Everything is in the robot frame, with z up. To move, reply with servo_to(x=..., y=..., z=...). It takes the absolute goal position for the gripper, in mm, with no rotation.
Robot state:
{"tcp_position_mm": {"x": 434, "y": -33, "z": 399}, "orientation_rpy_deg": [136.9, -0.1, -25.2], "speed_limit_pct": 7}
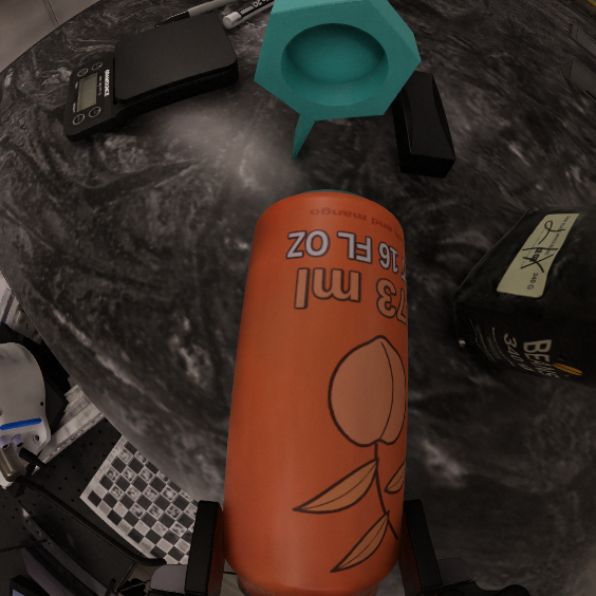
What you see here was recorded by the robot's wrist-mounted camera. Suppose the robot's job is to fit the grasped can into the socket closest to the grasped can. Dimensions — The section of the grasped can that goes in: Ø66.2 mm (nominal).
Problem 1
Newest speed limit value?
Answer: 7%
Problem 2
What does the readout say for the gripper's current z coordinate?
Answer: 399
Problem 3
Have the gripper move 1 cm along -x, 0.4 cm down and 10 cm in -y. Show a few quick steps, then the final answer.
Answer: Now at {"x": 434, "y": -33, "z": 399}
Move by {"x": -10, "y": -100, "z": -4}
x: 434 - 10 = 424
y: -33 - 100 = -133
z: 399 - 4 = 395
Answer: servo_to(x=424, y=-133, z=395)
